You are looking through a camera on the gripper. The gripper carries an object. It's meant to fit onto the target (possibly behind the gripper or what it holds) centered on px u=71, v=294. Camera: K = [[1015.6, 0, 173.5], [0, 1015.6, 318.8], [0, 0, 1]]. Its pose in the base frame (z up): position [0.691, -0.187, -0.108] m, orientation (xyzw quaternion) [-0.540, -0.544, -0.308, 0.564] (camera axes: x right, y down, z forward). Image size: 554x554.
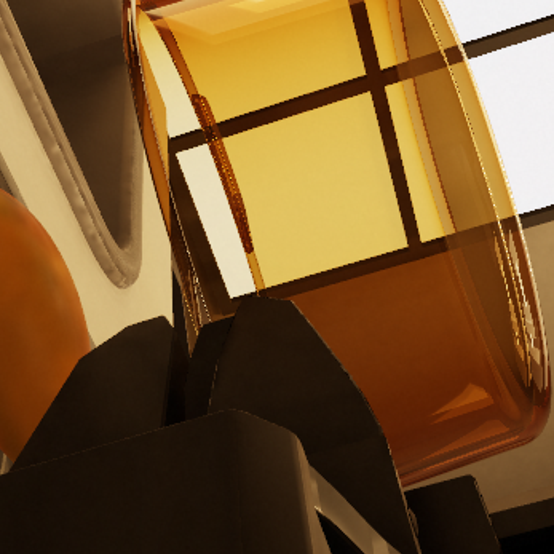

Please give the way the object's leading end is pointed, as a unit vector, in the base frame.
[0.01, 0.01, -1.00]

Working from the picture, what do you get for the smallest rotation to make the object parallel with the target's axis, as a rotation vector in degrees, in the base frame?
[-1, 1, 0]

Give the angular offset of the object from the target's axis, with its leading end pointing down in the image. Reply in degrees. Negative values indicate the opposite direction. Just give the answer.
1

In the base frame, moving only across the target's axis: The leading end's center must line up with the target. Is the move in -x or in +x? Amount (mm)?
2 mm -x

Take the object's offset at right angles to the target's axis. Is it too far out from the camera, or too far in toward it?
Too far in toward the camera, 2 mm.

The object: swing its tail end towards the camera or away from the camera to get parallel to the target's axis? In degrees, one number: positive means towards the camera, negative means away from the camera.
0
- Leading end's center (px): (221, 261)
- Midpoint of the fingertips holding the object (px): (217, 379)
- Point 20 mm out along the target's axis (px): (189, 259)
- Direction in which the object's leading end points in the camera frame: [-0.94, 0.29, 0.18]
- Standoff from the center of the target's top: 25 mm
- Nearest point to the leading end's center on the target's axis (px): (219, 250)
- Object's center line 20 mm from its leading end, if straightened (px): (347, 223)
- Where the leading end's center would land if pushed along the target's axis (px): (71, 305)
